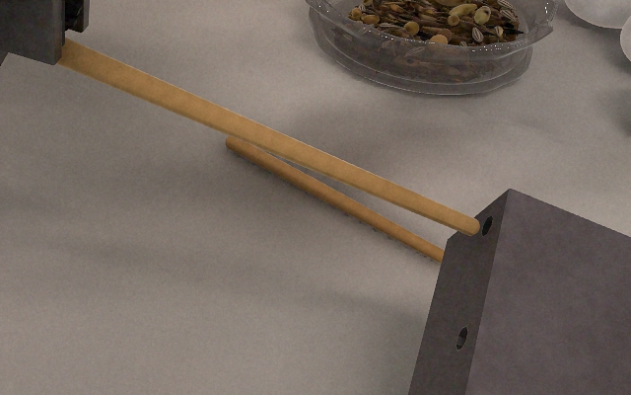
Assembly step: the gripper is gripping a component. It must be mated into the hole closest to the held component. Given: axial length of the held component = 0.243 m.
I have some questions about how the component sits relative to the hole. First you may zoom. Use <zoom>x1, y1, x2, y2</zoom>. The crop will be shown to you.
<zoom>390, 170, 520, 300</zoom>
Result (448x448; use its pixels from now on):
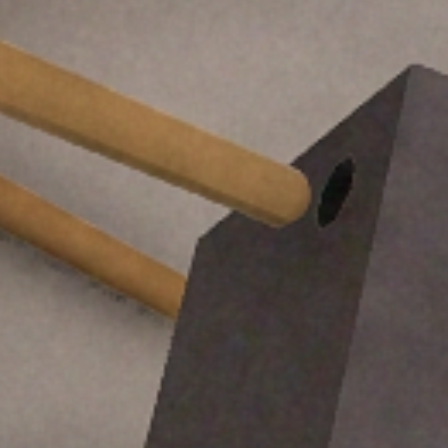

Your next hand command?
Swing the component's rear end 8° further from the camera, pivoting on its leading end. Move the component 1.9 mm toward the top of the picture and 2.4 mm further from the camera. Then guide it straight in.
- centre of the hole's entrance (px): (335, 192)
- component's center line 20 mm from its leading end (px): (77, 109)
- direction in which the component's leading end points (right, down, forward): [0.91, 0.38, 0.19]
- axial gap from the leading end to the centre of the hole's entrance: 3.0 mm
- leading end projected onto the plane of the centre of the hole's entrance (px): (335, 218)
